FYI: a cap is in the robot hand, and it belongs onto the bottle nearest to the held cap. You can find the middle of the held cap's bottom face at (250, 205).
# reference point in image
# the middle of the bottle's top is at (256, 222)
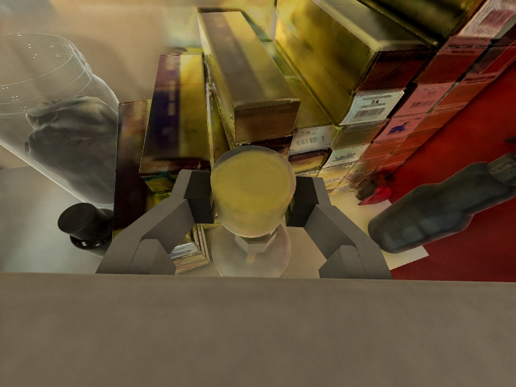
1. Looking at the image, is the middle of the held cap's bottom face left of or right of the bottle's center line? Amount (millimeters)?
4.3 mm left

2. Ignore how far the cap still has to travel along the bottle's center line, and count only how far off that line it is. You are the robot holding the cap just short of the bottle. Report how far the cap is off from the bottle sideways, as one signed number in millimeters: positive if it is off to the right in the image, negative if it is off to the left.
-4.3 mm

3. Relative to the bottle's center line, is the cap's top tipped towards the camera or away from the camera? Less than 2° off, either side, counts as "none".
none

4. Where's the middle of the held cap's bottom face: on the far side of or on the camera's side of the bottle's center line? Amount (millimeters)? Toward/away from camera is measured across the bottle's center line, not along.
2.9 mm to the camera's side

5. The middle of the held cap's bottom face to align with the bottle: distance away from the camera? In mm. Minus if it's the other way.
2.9

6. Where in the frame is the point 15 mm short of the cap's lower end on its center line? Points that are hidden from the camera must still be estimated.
(252, 188)

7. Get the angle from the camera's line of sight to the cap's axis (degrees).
29

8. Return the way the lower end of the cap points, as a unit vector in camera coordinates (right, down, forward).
[-0.08, 0.53, 0.84]

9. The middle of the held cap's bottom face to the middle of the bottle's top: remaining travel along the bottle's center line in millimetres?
27.4 mm

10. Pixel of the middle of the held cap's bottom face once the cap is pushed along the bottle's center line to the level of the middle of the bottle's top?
(248, 226)
